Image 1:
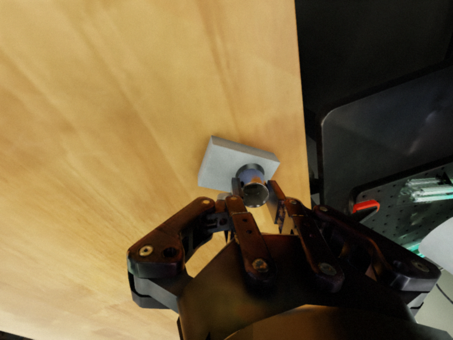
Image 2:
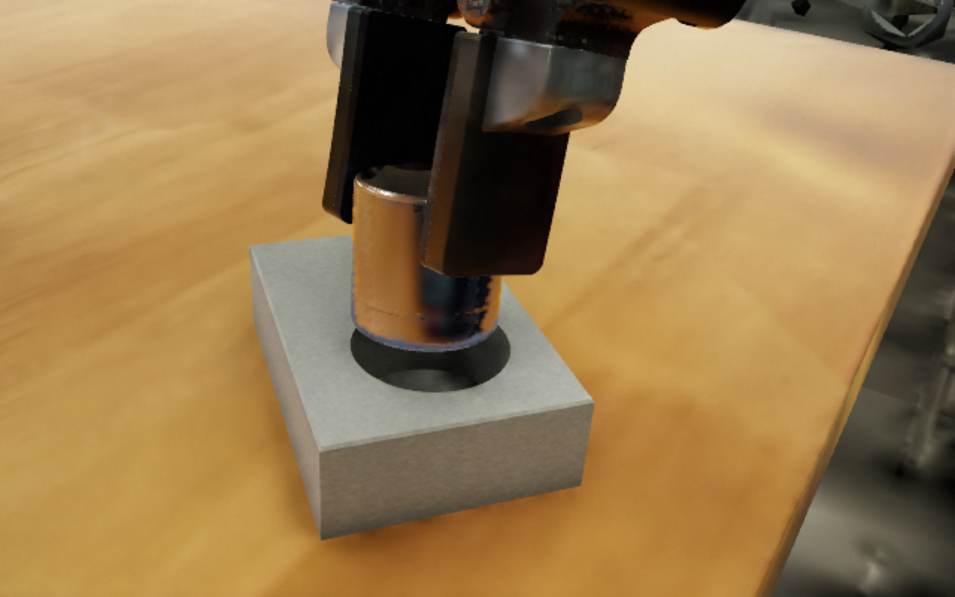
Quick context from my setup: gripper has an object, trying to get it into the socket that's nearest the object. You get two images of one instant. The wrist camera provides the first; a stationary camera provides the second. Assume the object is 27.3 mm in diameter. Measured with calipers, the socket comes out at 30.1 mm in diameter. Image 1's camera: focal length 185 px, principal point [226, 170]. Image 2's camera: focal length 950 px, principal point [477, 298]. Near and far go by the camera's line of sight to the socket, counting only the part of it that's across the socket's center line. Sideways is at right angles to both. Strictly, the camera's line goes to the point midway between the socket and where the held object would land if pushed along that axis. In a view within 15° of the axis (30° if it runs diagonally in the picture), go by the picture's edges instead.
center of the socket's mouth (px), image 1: [250, 175]
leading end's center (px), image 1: [250, 179]
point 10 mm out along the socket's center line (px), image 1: [252, 181]
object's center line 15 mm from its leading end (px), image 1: [252, 187]
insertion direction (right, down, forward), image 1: [-0.13, -0.56, 0.82]
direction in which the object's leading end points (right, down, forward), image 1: [0.01, -0.46, 0.89]
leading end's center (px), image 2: [424, 326]
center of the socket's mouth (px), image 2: [430, 344]
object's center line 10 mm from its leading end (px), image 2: [427, 275]
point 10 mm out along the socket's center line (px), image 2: [433, 298]
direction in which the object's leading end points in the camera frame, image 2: [-0.07, 0.94, 0.35]
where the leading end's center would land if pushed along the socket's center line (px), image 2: [423, 346]
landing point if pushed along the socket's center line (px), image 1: [249, 177]
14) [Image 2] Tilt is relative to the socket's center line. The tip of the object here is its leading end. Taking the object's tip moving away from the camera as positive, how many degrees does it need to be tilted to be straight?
11°
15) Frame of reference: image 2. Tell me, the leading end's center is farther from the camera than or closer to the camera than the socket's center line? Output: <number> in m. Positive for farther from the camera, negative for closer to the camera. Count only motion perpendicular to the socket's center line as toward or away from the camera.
-0.0009
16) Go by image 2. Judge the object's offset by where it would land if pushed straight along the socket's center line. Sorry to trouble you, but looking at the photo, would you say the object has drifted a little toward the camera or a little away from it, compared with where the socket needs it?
toward
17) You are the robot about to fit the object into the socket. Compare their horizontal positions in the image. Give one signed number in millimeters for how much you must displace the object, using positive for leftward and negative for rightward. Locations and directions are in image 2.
-1.4 mm
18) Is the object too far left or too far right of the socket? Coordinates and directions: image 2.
left
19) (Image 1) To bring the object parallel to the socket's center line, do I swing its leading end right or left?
left
